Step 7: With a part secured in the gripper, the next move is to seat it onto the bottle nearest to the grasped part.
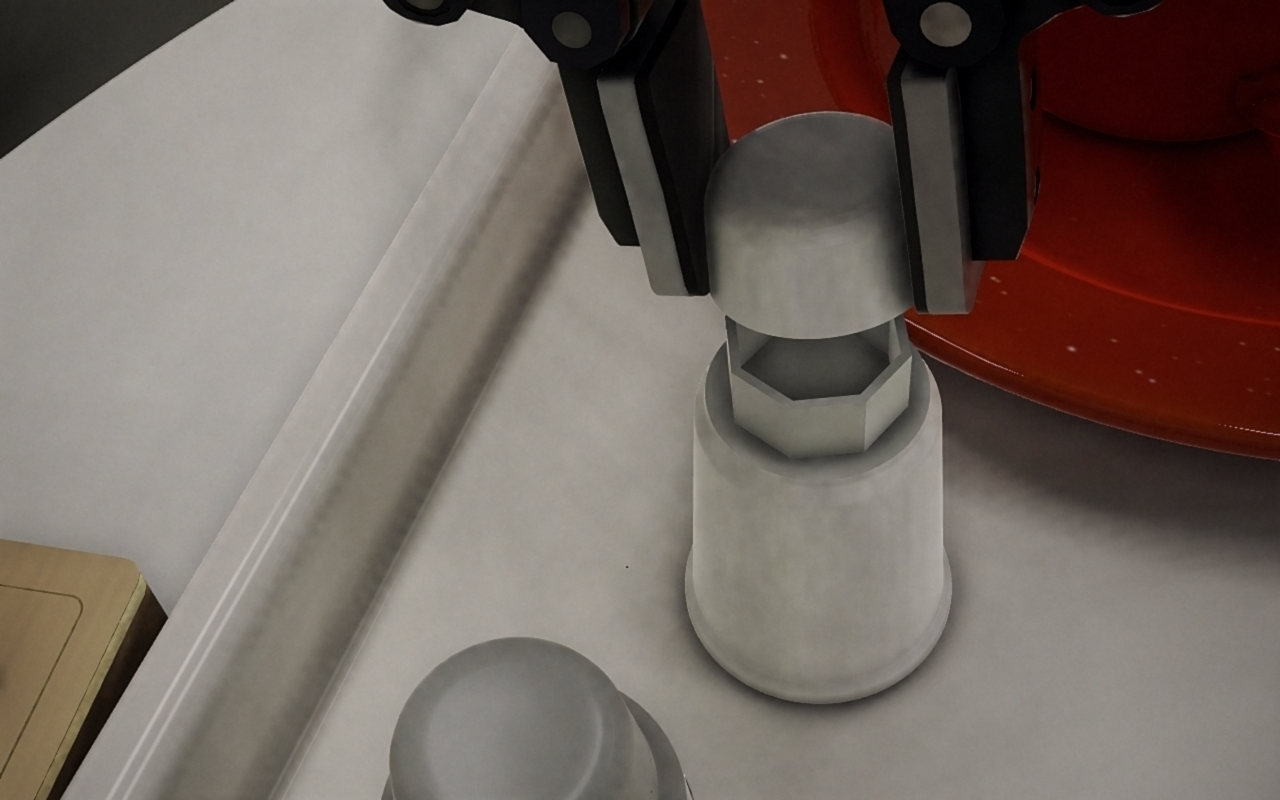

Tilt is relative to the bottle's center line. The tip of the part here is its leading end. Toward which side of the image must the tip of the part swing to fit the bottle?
Left

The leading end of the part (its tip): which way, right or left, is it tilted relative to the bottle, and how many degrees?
Right, 6.9°

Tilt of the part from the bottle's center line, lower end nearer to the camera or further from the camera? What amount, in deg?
nearer, 9.5 deg

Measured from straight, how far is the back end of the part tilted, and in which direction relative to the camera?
9.5°, away from the camera

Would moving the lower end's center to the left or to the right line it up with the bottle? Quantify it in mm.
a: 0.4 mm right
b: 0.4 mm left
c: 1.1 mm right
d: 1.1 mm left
d

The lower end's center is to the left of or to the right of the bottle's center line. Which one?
right

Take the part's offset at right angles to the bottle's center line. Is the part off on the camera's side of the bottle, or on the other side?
the other side

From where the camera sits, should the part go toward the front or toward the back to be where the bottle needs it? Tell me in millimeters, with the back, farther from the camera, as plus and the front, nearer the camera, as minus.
-5.0 mm
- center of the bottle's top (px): x=816, y=335
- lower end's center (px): x=824, y=260
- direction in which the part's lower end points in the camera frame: [0.19, 0.73, 0.66]
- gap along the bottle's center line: 9.8 mm
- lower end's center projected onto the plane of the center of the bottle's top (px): x=824, y=308
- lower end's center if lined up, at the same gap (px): x=816, y=288
